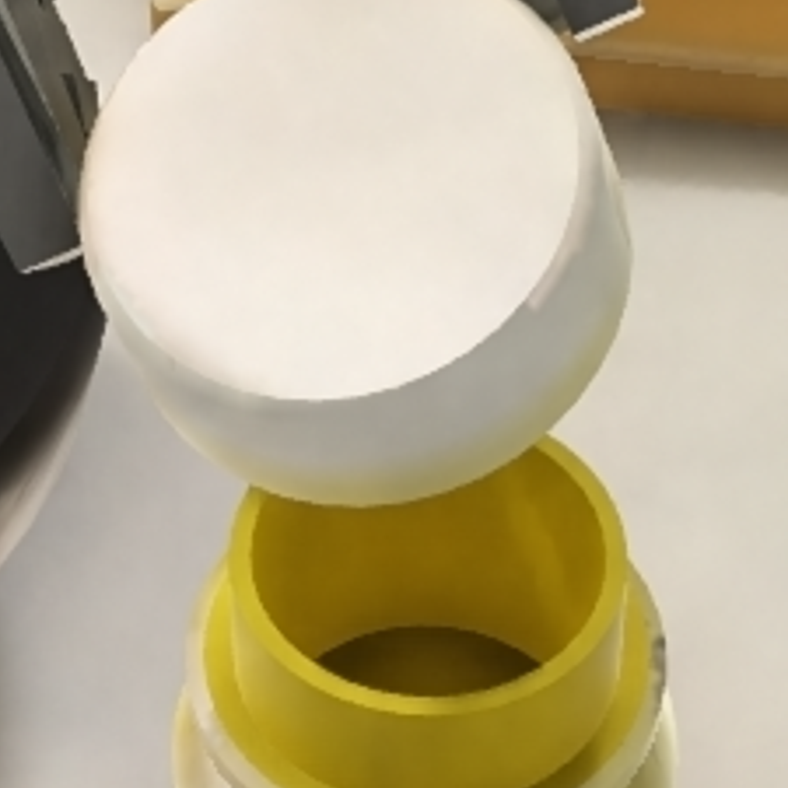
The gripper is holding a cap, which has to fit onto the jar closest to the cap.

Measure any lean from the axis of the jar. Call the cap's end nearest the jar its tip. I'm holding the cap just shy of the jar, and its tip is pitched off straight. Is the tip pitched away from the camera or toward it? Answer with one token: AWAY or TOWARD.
AWAY
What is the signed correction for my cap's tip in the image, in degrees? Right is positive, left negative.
-11.5°
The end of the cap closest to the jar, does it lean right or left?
It leans right.
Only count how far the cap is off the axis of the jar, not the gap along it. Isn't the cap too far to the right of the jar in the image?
No
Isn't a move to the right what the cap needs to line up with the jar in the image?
Yes
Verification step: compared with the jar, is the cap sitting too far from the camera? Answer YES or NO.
YES
